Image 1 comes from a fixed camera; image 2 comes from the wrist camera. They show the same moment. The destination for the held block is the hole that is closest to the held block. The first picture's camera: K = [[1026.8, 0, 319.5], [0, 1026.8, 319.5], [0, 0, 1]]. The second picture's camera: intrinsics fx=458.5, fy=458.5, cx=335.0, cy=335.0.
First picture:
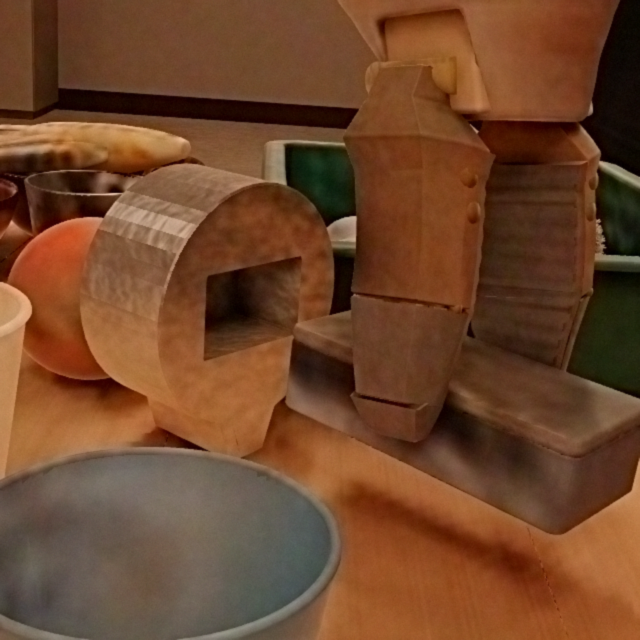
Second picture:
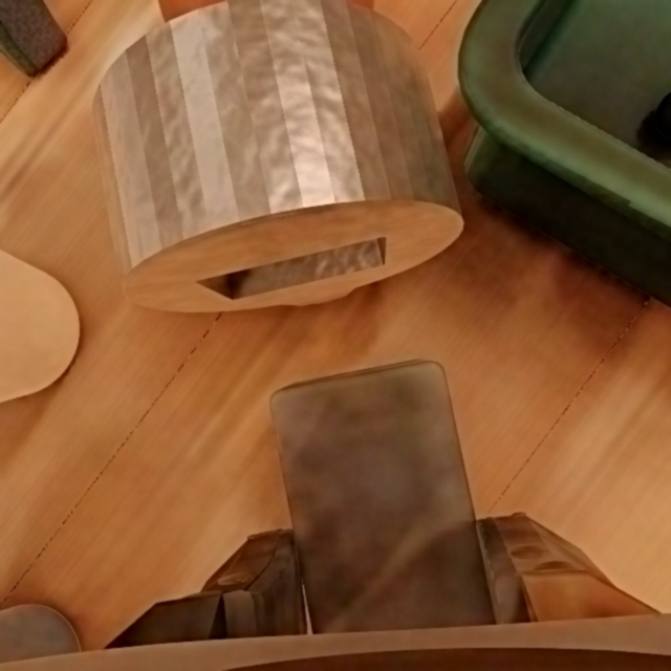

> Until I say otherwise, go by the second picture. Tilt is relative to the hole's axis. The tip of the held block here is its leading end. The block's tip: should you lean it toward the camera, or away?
away
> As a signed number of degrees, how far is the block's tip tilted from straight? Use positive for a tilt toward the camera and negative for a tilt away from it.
+3°
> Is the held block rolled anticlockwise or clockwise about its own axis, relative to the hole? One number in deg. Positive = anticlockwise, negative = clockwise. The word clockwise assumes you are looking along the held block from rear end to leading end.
-1
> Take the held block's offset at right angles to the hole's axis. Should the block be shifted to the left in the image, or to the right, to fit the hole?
It should be shifted to the left.
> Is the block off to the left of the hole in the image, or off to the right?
It's off to the right.
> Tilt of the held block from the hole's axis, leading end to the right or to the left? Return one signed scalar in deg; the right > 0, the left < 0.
1
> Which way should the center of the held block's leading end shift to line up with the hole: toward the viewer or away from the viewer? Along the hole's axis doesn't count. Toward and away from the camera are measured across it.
Toward
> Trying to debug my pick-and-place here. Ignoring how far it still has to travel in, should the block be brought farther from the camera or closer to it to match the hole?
Closer
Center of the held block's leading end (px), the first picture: (331, 351)
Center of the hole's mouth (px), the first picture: (254, 306)
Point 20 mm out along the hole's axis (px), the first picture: (290, 318)
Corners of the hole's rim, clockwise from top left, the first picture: (206, 276), (302, 255), (296, 333), (203, 361)
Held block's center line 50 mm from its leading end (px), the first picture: (431, 393)
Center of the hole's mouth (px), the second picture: (299, 272)
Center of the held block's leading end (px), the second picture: (354, 372)
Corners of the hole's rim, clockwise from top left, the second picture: (193, 281), (386, 236), (384, 264), (232, 300)
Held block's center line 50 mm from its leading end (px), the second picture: (384, 523)
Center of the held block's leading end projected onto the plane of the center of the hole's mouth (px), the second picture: (333, 273)
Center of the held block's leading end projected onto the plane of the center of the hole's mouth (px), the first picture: (269, 329)
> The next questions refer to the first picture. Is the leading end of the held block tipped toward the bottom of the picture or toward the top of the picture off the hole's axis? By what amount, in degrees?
Up, 3°
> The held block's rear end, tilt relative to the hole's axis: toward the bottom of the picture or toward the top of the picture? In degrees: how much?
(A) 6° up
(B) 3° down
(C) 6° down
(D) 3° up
B
